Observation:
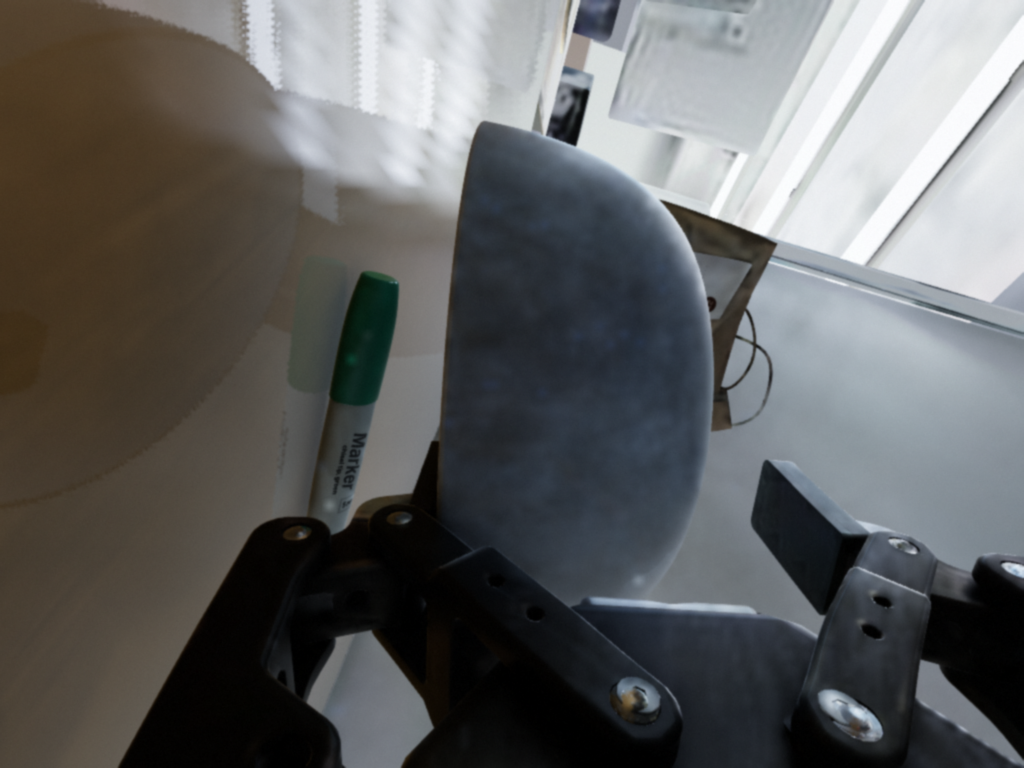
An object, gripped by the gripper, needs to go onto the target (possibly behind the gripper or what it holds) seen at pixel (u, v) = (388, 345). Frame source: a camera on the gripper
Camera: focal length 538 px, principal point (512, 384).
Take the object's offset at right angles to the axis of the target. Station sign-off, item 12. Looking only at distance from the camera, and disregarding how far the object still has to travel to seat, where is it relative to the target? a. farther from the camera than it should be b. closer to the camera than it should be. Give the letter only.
b

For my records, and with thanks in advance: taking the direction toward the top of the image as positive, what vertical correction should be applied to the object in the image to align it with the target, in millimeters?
+8 mm

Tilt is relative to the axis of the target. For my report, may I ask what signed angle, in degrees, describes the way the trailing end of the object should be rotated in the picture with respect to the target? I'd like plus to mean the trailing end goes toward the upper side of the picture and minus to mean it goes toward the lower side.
-13°

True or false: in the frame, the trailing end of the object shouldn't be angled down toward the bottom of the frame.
False
